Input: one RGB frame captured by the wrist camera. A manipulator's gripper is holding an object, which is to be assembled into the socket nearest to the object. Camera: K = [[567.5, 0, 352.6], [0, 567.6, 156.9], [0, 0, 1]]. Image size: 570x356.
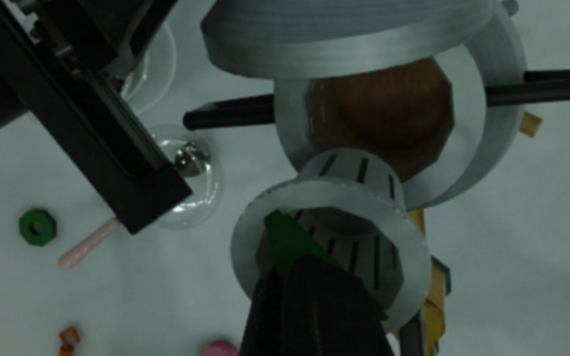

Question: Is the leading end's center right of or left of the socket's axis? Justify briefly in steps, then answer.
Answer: Leading end at (349,194), socket at (376,111)
Gap along the axis ≈ 4.8 mm
Pushed straight in, it lands at (352,190)
Its miss has a component of 24.2 px left
Scale that way ≈ 3.07 px/mm
Offset = 24.2 / 3.07 = 7.9 mm
Final answer: Left

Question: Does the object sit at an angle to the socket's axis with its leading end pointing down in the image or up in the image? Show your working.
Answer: Leading end at (349,194)
30 mm back along its center line: (333,252)
If it were straight, that would be at (331,224)
The difference has a component of 29.3 px down in the image
At about 3.47 px/mm, that's 29.3 / 3.47 = 8.4 mm
Its rear end leans asin(8.4 / 30) = 16° that way, so its leading end points up in the image
Final answer: Up

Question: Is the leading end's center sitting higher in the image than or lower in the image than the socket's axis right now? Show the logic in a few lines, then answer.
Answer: Leading end at (349,194), socket at (376,111)
Gap along the axis ≈ 4.8 mm
Pushed straight in, it lands at (352,190)
Its miss has a component of 80.0 px down in the image
Scale that way ≈ 3.03 px/mm
Offset = 80.0 / 3.03 = 26.4 mm
Final answer: Lower
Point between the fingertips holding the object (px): (309,275)
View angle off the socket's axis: 10°
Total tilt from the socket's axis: 16°
